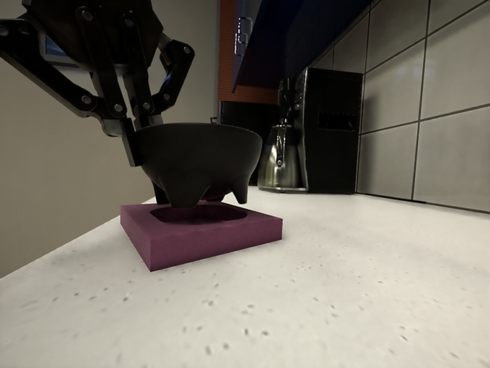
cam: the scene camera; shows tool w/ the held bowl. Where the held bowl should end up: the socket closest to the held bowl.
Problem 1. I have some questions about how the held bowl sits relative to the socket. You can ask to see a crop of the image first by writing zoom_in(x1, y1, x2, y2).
zoom_in(90, 60, 280, 250)
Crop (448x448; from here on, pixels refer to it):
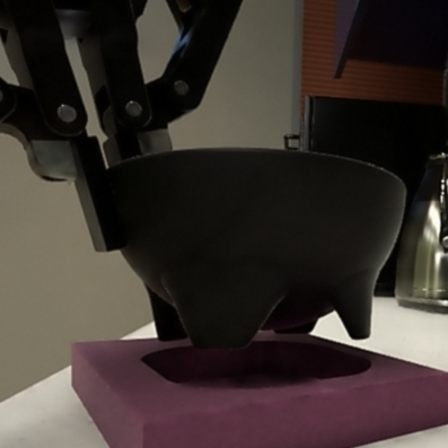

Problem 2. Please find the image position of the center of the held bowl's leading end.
(264,339)

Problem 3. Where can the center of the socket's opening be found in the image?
(258,359)

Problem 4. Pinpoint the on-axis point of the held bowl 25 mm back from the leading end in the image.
(263,280)

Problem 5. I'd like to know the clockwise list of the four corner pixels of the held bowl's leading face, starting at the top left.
(150,340), (299,332), (386,338), (205,351)

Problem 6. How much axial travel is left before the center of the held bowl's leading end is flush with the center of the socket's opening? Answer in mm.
8 mm

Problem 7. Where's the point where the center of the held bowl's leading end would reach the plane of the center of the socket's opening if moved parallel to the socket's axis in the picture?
(263,358)

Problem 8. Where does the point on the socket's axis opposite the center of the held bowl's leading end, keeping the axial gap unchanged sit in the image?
(259,340)

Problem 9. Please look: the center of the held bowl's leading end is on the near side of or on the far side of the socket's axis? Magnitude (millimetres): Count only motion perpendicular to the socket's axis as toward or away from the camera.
Can't tell exactly from this view: probably between 4 mm to the near side and 6 mm to the far side. A closer look or another angle would help.

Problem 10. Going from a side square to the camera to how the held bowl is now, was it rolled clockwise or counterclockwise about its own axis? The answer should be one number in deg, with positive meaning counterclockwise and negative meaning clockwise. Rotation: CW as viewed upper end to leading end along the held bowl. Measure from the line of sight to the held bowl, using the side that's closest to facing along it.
+24

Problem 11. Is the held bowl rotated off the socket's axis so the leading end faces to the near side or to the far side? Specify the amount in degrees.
6° to the near side

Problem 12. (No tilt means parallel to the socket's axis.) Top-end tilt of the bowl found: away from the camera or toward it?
The top end is tilted 6° away from the camera.

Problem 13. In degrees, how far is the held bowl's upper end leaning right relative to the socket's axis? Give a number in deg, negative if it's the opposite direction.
-2
